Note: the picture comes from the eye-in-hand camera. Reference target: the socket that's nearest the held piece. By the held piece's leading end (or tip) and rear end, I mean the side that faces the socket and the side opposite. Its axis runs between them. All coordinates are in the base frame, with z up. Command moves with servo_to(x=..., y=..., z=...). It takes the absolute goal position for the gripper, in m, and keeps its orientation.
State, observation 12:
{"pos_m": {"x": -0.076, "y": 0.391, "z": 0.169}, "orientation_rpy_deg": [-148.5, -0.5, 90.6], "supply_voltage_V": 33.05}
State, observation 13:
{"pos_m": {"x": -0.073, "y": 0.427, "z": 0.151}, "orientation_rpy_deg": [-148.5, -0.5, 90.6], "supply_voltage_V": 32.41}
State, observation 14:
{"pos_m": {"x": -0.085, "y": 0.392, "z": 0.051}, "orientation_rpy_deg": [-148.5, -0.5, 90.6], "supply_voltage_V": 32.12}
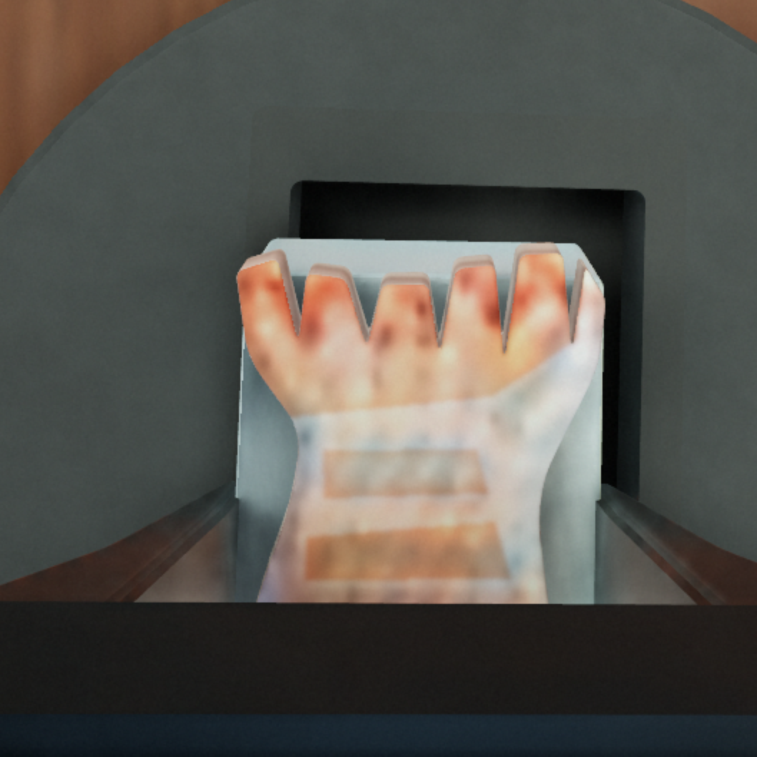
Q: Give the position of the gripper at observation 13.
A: {"x": -0.073, "y": 0.427, "z": 0.151}
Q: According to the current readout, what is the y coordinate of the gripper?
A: 0.392
